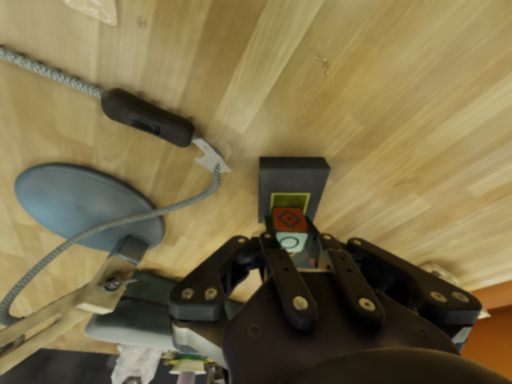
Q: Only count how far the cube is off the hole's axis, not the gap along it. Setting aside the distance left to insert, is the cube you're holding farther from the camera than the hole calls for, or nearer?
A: Farther

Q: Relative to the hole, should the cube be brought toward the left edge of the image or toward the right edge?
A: It should be brought toward the right edge.

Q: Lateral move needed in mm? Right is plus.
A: 6.4 mm
